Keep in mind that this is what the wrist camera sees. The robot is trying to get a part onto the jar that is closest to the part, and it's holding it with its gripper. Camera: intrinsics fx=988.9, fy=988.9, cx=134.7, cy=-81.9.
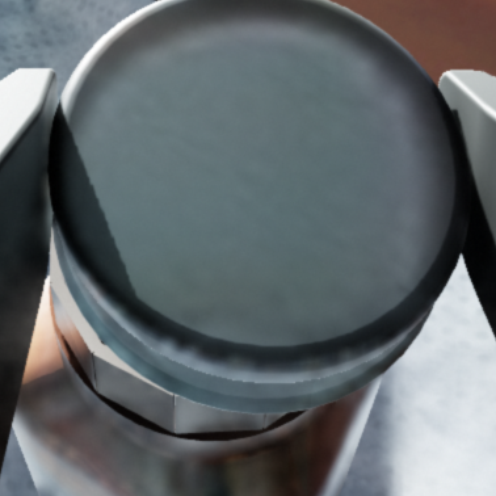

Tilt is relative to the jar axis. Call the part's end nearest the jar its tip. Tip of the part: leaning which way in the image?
Left
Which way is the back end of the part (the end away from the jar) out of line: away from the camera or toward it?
Toward it
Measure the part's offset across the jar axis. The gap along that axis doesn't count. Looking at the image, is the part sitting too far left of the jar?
No
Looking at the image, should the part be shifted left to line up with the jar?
Yes
